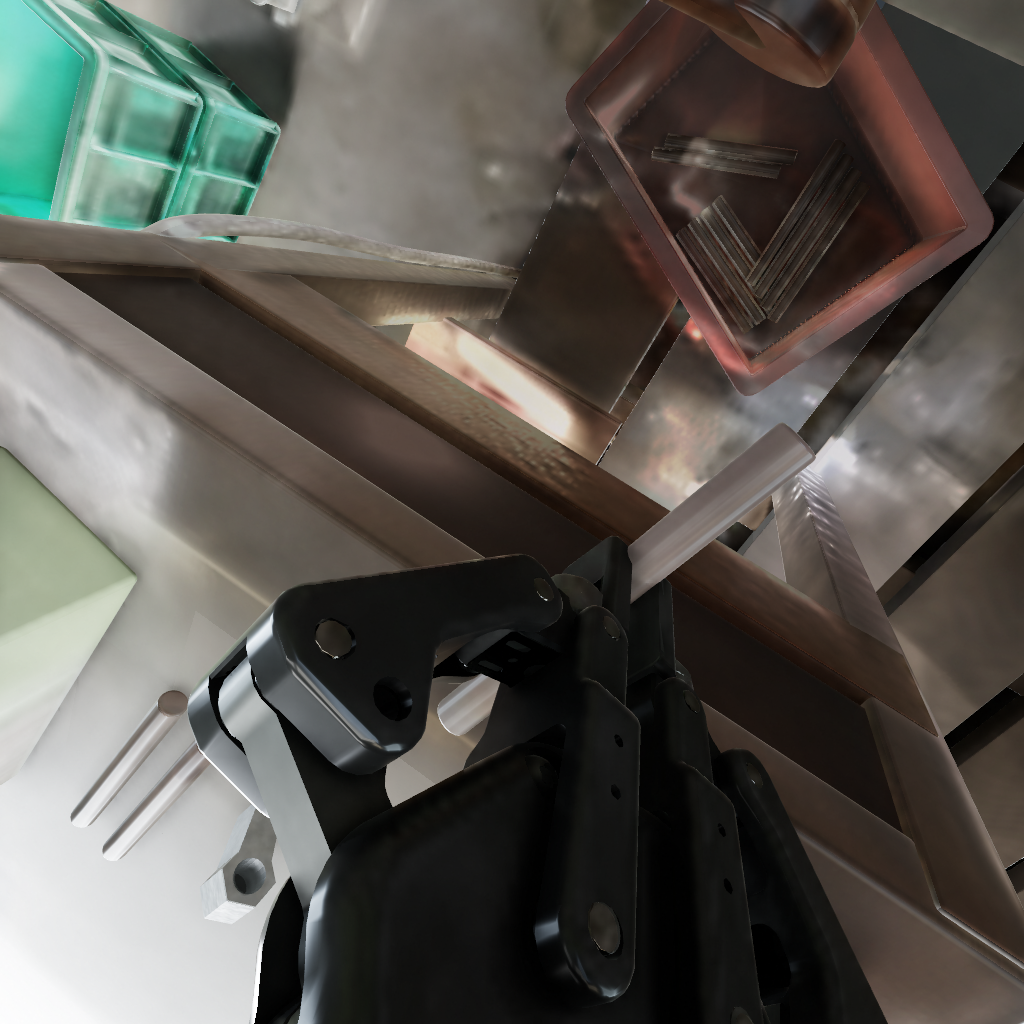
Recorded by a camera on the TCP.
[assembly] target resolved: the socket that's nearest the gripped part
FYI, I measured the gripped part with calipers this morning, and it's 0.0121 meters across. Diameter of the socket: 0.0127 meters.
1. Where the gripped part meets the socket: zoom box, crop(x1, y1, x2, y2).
crop(160, 530, 580, 950)
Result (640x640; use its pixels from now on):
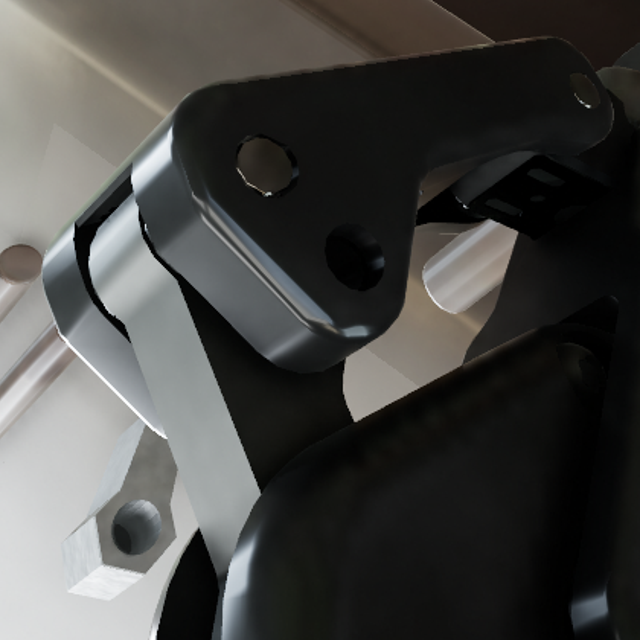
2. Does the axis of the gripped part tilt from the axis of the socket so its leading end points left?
yes
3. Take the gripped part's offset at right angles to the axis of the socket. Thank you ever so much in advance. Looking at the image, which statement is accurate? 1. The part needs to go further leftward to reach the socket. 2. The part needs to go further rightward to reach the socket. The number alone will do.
1
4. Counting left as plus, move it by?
5 mm
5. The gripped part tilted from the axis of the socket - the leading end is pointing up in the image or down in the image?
down
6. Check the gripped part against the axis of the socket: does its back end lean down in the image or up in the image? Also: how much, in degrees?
up, 7°
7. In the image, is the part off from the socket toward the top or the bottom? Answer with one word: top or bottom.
top
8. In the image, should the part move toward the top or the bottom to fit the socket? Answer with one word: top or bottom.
bottom
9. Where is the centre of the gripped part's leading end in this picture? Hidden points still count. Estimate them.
(443, 287)
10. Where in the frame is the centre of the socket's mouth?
(136, 526)
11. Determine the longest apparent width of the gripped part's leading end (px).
62 px
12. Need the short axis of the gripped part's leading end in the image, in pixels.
36 px
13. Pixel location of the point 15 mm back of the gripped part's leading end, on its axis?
(494, 246)
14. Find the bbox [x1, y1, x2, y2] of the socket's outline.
[111, 499, 161, 555]
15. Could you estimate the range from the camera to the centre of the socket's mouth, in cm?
29.1 cm
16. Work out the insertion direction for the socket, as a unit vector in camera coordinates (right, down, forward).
[-0.64, 0.62, 0.46]
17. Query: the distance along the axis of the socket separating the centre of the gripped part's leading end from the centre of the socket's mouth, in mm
126 mm
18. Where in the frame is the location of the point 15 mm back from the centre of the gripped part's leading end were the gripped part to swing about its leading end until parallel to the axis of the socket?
(489, 251)
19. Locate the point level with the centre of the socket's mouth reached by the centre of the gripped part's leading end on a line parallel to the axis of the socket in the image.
(162, 506)
